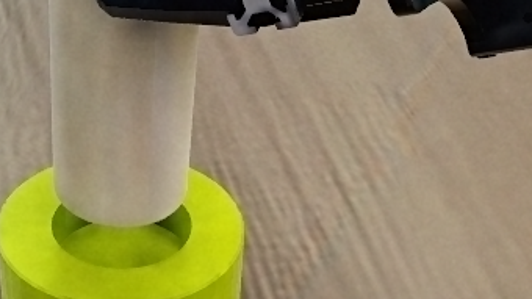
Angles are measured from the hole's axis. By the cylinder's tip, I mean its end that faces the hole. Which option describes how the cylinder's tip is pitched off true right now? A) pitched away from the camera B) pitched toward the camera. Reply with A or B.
A
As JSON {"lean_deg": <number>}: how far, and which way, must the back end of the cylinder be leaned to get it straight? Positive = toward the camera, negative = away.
{"lean_deg": -3}
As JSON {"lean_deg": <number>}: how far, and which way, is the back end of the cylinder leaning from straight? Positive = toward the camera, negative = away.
{"lean_deg": 3}
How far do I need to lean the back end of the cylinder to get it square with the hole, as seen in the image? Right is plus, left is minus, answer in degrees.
-2°
